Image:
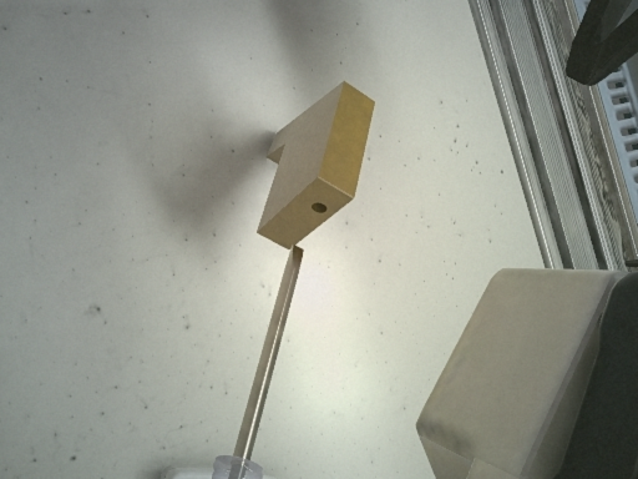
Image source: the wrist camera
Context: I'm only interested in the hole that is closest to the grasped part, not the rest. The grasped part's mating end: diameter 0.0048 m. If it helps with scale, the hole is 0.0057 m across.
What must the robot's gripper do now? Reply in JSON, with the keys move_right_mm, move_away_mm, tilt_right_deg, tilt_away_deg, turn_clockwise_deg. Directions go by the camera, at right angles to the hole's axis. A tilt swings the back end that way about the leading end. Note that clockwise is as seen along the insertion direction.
{"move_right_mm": 3.6, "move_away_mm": 2.2, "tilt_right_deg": 0, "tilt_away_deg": 0, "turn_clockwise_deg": 0}
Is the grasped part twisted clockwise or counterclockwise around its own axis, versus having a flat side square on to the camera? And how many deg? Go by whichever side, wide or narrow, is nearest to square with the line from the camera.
Hard to tell from this view: probably between 46 degrees clockwise and 11 degrees clockwise. I'd look again from closer, or from another side.
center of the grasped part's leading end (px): (298, 247)
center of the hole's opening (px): (319, 207)
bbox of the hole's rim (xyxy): [311, 202, 327, 213]
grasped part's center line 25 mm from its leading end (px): (280, 312)
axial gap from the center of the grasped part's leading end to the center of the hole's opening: 20.0 mm
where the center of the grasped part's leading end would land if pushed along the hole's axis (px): (310, 201)
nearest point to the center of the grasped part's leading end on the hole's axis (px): (307, 253)
